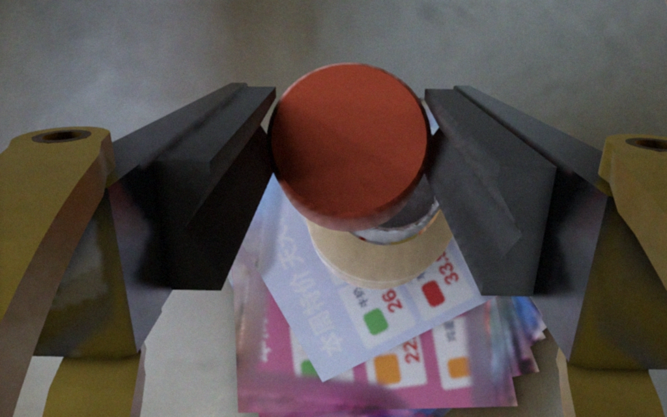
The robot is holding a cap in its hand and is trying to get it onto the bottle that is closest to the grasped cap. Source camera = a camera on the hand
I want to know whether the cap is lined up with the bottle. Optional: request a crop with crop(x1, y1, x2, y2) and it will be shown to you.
crop(210, 30, 580, 400)
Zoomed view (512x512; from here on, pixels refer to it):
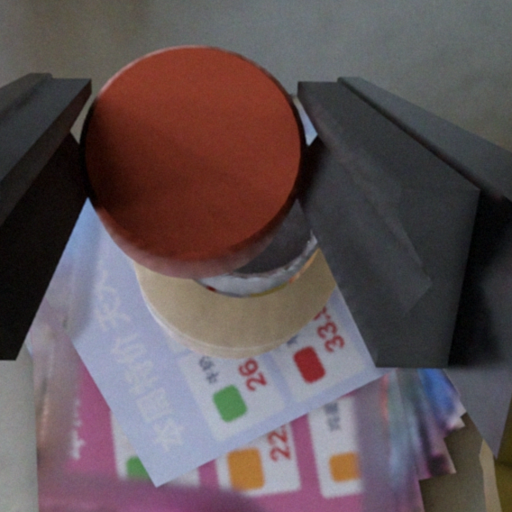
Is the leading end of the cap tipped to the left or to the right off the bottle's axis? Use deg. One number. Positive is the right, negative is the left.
0
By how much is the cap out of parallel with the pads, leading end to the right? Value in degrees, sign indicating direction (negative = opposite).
1
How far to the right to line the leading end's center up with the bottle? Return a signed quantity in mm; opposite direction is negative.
11.9
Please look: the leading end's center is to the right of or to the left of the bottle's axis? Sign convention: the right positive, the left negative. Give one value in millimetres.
-11.9
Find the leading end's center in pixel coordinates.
(192, 181)
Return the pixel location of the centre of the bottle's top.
(248, 200)
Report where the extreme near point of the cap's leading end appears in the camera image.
(179, 278)
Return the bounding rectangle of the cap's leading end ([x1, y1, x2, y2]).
[93, 88, 291, 279]
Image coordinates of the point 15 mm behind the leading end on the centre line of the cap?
(192, 156)
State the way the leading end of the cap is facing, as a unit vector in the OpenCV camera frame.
[0.03, 0.20, 0.98]
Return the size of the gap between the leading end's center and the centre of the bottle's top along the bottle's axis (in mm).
8.8 mm
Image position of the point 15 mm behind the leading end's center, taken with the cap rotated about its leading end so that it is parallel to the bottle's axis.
(191, 157)
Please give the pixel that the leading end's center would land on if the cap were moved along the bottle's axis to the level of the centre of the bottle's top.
(192, 192)
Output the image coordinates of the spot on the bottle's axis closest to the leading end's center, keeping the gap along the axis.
(251, 188)
